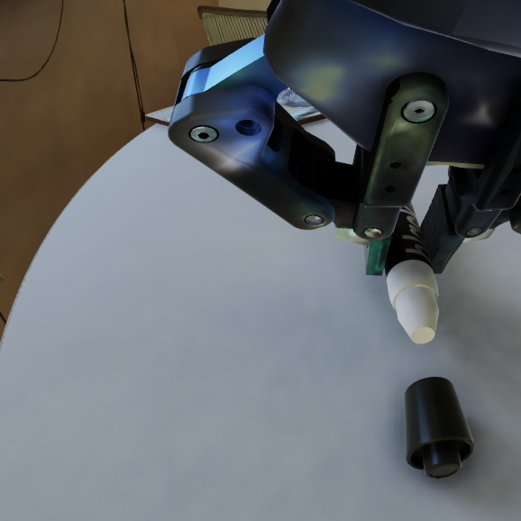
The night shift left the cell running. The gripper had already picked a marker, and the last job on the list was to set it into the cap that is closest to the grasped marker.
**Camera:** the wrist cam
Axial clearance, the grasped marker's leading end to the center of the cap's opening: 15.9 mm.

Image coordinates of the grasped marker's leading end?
[422, 335]
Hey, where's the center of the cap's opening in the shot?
[429, 392]
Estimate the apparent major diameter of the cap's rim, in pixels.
46
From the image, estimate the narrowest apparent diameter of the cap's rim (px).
26
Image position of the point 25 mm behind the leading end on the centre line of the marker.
[411, 285]
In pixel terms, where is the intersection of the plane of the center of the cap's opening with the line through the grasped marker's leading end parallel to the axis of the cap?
[431, 373]
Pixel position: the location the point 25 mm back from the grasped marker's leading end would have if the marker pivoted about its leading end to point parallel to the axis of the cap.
[410, 287]
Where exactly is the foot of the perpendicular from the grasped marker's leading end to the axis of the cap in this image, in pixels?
[421, 354]
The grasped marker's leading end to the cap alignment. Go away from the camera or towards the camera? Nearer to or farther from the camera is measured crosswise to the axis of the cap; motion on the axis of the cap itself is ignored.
away
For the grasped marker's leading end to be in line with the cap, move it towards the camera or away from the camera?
away
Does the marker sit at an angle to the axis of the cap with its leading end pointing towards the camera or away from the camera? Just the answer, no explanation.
away
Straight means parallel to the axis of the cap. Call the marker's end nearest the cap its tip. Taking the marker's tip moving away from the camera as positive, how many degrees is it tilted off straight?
2°
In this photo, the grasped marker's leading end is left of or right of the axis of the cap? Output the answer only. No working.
right
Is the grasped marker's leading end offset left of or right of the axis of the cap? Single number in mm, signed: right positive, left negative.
2.0
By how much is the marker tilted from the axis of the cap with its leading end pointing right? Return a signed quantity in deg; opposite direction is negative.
-1
